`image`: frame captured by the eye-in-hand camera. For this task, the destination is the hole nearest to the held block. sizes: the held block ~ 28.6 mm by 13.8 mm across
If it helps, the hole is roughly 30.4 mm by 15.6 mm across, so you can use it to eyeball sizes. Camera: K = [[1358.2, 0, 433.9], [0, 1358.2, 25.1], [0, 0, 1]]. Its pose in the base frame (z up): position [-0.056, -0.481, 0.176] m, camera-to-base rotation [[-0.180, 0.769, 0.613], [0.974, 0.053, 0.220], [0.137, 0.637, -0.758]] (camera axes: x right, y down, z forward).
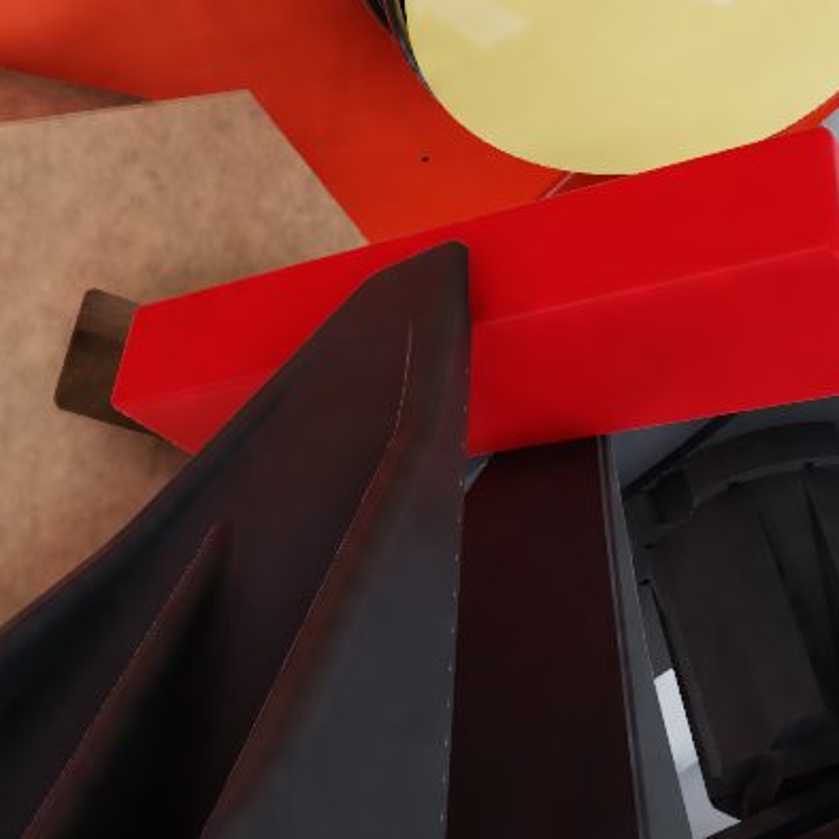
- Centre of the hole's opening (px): [173, 378]
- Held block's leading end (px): [195, 401]
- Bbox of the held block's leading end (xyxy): [103, 303, 274, 496]
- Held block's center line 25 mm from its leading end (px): [350, 368]
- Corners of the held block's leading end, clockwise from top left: [132, 303], [274, 397], [255, 496], [103, 407]
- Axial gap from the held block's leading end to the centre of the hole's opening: 5.5 mm
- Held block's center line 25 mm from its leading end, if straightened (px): [297, 386]
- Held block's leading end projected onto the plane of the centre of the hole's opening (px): [175, 404]
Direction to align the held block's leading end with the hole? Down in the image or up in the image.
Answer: Up
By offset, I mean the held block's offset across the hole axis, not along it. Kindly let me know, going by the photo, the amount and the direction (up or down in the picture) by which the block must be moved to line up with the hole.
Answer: Up, 3.4 mm
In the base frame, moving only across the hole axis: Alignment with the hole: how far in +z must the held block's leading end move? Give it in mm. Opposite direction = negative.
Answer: -2.8
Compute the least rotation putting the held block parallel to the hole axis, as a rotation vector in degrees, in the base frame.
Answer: [12, 5, 15]
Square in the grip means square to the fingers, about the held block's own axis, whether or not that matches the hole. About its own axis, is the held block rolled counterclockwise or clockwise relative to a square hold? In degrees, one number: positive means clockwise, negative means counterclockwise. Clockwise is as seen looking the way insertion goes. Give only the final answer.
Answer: -10.1
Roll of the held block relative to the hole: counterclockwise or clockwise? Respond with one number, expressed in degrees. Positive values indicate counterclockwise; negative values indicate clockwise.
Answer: -6.2
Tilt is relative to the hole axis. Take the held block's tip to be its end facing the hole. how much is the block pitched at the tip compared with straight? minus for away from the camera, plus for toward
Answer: +20.2°
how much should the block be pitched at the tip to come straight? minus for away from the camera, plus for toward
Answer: -20.2°
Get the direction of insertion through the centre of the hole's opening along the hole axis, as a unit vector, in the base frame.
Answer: [0.78, -0.40, -0.47]
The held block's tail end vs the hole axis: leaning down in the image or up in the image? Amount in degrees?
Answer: 2.3 degrees up
